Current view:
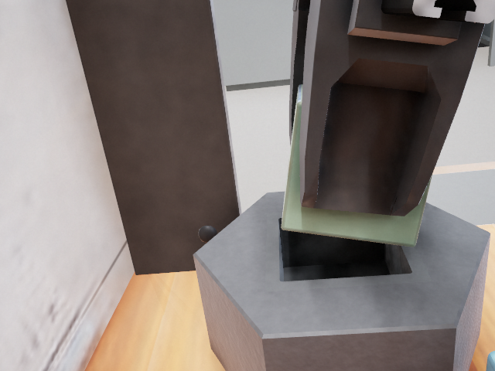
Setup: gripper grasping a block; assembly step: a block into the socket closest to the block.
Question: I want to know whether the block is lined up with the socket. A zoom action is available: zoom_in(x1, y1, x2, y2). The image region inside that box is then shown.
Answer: zoom_in(245, 121, 495, 371)
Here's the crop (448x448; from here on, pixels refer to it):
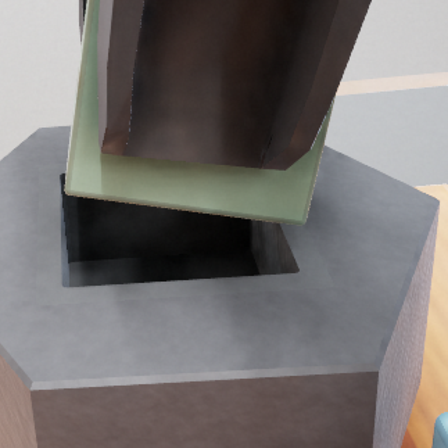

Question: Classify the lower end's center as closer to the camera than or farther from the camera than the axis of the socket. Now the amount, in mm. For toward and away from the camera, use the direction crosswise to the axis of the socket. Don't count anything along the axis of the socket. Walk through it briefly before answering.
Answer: Lower end at (174, 166), socket at (165, 217)
Gap along the axis ≈ 9.3 mm
Pushed straight in, it lands at (176, 224)
Its miss has a component of 7.6 px closer to the camera
Scale that way ≈ 3.83 px/mm
Offset = 7.6 / 3.83 = 2.0 mm
Answer: 2.0 mm closer

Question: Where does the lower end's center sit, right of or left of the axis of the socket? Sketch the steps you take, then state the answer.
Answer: Lower end at (174, 166), socket at (165, 217)
Gap along the axis ≈ 9.3 mm
Pushed straight in, it lands at (176, 224)
Its miss has a component of 10.6 px right
Scale that way ≈ 7.18 px/mm
Offset = 10.6 / 7.18 = 1.5 mm
Answer: Right

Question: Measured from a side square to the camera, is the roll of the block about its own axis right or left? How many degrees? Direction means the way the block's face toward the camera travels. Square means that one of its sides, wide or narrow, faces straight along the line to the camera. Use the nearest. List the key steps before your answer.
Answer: Across its lower end, its midline runs from (68, 153) to (283, 180)
Square to the camera, that would run from (69, 147) to (284, 186)
So it's rolled about 8° right
Answer: 8 degrees right

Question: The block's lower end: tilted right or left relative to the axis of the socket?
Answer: Left

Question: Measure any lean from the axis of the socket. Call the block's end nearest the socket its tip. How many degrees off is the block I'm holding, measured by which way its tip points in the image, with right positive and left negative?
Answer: -11°

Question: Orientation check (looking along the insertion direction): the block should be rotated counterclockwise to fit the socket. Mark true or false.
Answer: True

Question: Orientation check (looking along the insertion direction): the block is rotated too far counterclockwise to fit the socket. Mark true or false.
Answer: False

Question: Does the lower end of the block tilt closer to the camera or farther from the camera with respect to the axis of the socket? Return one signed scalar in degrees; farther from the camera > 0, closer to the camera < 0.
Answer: -7

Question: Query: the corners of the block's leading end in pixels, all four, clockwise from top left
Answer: (71, 117), (264, 141), (305, 229), (63, 197)

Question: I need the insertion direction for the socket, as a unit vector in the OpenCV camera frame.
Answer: [0.11, 0.90, 0.42]
